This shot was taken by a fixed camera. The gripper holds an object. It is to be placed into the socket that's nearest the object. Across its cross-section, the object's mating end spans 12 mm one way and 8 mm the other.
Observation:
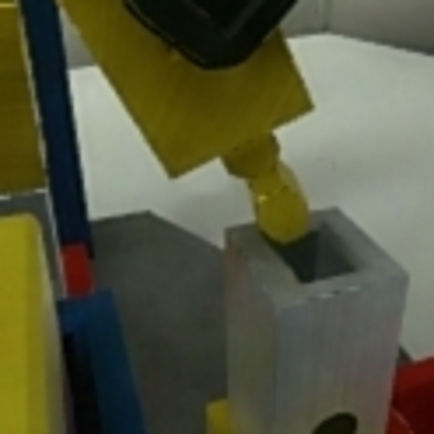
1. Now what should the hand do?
Swing the object's top 25 deg right and 8 deg away from the camera, pivoting on its bottom. Turn it 13 deg counterclockwise, as seen from its top. Shift the object 3.9 mm right and 4.4 mm toward the camera. Then push it straight in.
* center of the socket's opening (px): [311, 248]
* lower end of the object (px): [287, 219]
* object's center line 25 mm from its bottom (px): [216, 82]
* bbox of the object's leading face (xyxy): [266, 194, 312, 247]
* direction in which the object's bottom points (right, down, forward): [0.39, 0.78, 0.48]
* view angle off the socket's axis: 57 deg
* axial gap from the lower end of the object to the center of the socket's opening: 2.4 mm
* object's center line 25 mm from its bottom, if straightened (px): [293, 62]
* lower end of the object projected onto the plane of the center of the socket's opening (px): [287, 232]
